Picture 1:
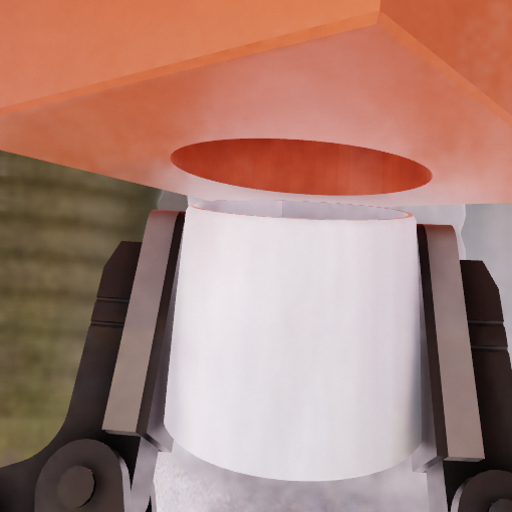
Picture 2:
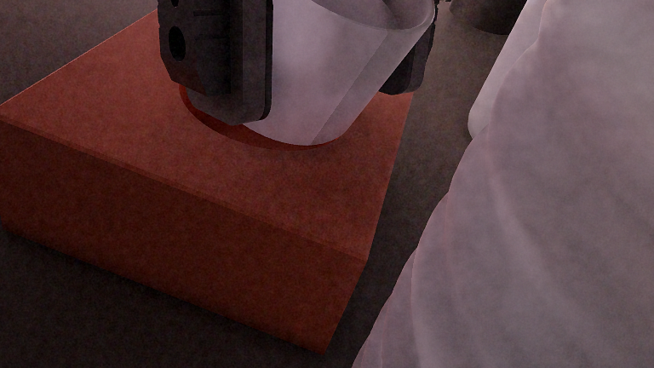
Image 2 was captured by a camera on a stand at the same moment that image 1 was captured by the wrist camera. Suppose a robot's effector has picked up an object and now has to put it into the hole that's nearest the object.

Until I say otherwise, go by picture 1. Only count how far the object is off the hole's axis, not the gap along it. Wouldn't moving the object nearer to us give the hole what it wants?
Yes

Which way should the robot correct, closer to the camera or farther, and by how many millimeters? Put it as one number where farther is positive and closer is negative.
-3.7 mm

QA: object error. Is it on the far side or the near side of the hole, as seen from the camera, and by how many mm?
Far side, 3.7 mm

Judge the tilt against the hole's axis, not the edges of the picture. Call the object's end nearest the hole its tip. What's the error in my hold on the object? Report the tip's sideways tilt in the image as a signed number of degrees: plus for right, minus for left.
-2°

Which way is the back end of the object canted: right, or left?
It's canted right.

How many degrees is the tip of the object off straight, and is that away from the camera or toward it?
13°, toward the camera

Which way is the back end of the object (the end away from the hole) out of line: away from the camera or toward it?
Away from the camera
